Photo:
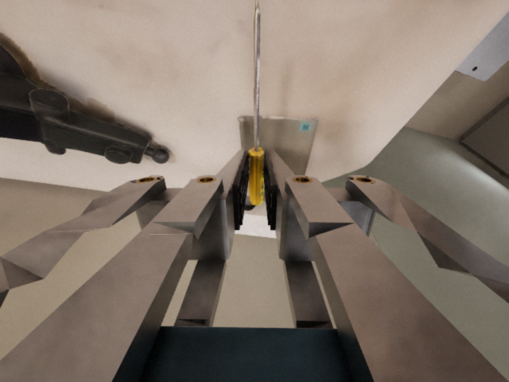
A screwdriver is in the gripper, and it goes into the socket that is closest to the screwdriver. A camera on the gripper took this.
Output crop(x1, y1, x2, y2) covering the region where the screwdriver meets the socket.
crop(210, 130, 310, 230)
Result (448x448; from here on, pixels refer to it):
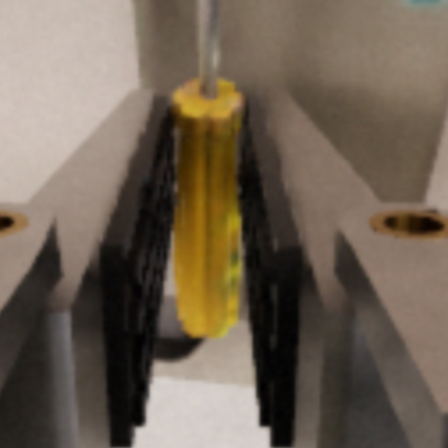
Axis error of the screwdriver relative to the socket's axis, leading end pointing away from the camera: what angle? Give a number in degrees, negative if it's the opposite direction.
1.3
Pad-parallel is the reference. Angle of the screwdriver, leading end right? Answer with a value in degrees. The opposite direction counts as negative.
-0.1
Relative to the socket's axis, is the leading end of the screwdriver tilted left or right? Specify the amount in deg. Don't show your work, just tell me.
right, 0.2 degrees
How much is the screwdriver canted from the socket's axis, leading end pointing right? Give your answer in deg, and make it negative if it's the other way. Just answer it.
0.2
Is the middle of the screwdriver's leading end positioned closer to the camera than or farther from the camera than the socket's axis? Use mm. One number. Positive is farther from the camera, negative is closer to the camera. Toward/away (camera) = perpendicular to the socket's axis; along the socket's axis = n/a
-1.9
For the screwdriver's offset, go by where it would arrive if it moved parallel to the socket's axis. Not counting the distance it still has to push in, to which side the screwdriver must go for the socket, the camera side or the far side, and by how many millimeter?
To the far side, 1.9 mm.
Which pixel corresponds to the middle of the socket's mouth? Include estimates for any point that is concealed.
[165, 326]
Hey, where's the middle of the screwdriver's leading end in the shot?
[208, 320]
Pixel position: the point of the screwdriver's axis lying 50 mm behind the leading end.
[207, 133]
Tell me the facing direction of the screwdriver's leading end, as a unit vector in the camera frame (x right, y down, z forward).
[0.01, 0.66, 0.75]
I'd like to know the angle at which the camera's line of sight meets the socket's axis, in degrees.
38.9 degrees
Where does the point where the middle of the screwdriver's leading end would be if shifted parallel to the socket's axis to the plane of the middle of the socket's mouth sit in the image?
[208, 331]
